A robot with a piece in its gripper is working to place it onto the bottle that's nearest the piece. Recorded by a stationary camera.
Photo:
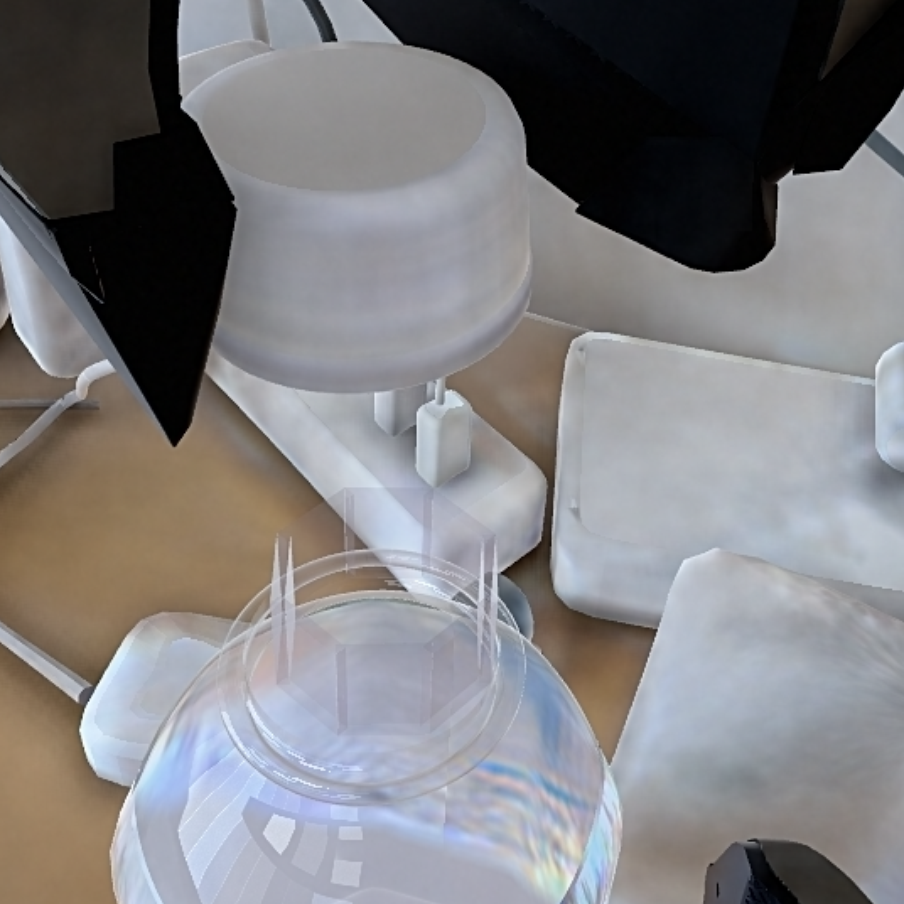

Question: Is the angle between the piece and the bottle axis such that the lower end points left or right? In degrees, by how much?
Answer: right, 4.2°
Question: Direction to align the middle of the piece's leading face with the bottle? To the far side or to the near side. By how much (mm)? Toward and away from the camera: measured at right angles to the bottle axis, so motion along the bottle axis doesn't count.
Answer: near side, 2.3 mm
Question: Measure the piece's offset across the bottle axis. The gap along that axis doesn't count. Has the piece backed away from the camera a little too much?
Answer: Yes
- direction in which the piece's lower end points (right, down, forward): [-0.07, 0.75, 0.66]
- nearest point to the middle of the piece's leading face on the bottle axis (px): [388, 305]
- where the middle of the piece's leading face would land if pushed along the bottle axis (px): [366, 550]
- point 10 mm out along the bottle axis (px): [387, 501]
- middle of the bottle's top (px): [387, 566]
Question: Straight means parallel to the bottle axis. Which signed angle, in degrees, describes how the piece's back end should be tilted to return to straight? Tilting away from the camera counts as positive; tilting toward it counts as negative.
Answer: -2.9°
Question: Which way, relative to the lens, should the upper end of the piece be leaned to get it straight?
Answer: Toward the lens
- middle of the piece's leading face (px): [363, 288]
